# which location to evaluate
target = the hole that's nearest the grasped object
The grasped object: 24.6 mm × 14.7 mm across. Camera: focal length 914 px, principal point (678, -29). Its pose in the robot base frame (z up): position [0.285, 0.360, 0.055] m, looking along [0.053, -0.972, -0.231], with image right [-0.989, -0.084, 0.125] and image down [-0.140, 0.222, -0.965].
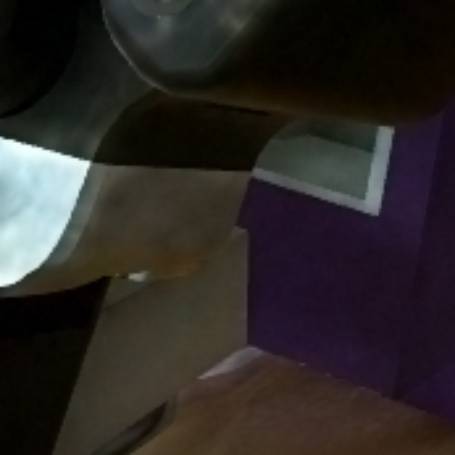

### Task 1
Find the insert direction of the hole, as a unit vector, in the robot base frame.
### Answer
[-0.24, -0.95, -0.21]
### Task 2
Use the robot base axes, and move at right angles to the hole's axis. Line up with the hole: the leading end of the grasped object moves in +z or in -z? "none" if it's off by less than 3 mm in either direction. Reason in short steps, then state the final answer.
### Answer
Move down in the image ≈ -12.7 mm, along [-0.39, 0.29, -0.87]
Move away from the camera ≈ -7.1 mm, along [0.89, -0.13, -0.44]
z: -12.7 × -0.87 + -7.1 × -0.44 = 14.2 mm
Answer: +z
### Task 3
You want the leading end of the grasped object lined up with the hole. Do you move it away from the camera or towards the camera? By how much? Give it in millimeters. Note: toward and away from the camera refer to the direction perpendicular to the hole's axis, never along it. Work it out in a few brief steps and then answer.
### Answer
Leading end at (166, 259), hole at (297, 121)
Gap along the axis ≈ 18.0 mm
Pushed straight in, it lands at (275, 223)
Its miss has a component of 43.0 px away from the camera
Scale that way ≈ 6.06 px/mm
Offset = 43.0 / 6.06 = 7.1 mm
Answer: towards, 7.1 mm
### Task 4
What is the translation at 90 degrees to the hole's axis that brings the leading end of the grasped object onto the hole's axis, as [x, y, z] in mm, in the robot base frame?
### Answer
[-1.3, -2.8, 14.2]
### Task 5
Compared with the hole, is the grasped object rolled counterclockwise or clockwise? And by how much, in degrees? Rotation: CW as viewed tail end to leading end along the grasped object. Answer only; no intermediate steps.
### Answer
counterclockwise, 1°
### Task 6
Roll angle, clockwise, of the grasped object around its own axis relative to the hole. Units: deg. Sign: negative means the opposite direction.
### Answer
-1
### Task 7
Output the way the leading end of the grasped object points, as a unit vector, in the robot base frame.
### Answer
[-0.25, -0.97, -0.02]
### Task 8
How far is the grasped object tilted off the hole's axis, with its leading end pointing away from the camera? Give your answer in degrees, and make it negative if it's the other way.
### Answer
-5
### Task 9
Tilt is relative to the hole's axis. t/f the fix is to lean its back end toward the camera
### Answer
true
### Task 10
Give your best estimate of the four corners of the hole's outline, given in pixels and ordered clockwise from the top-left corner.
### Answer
(233, 46), (385, 86), (365, 200), (214, 154)
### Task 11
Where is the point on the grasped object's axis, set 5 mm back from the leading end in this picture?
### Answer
(129, 279)
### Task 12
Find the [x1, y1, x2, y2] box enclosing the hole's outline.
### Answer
[214, 46, 385, 200]
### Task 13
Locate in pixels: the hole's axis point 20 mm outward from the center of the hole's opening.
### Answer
(178, 143)
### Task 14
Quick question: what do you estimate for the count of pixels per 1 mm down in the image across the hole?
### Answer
7.3
